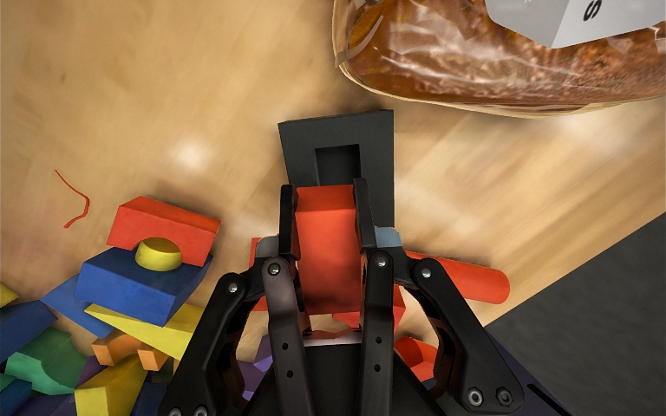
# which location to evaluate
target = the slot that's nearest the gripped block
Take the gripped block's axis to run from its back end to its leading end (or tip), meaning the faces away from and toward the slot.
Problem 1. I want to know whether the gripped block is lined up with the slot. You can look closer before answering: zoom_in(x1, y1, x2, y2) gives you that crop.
zoom_in(250, 130, 450, 330)
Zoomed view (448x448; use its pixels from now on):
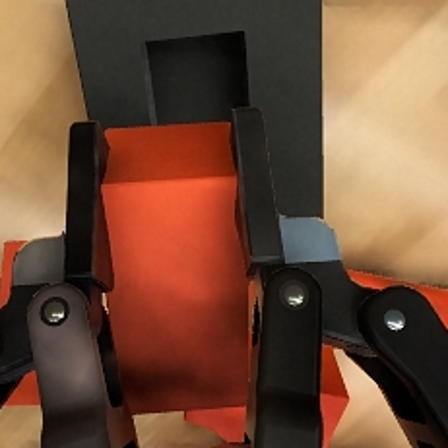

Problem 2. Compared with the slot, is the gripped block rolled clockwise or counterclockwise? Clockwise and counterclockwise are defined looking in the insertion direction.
clockwise

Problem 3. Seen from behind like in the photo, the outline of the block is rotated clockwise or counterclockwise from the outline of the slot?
clockwise

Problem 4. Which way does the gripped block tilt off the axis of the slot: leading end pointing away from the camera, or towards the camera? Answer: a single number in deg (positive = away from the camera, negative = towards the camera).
-2

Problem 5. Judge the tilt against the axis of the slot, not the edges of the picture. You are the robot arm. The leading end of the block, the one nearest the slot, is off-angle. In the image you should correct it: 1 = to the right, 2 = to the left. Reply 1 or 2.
1

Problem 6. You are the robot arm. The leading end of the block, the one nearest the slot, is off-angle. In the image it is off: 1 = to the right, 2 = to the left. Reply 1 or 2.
2

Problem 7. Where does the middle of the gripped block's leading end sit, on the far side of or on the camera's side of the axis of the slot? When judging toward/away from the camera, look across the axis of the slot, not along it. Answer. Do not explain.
far side

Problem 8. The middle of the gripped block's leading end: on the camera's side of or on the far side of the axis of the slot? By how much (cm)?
far side, 1.89 cm

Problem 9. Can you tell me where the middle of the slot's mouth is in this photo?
(202, 138)

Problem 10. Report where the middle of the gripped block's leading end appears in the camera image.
(174, 233)

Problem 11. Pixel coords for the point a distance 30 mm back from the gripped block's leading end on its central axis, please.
(177, 291)

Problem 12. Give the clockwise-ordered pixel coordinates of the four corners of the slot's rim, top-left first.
(138, 42), (244, 30), (257, 221), (165, 229)

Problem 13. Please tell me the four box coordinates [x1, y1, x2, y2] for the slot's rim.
[138, 30, 257, 229]

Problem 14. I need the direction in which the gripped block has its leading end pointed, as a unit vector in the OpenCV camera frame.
[-0.05, -0.43, 0.90]

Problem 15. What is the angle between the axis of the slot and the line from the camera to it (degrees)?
20°

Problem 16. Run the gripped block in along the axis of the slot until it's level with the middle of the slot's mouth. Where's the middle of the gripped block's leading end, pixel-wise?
(178, 182)

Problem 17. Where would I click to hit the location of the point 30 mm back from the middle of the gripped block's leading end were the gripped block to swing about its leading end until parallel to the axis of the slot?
(170, 288)

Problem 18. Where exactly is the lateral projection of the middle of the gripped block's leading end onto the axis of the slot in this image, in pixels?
(203, 180)
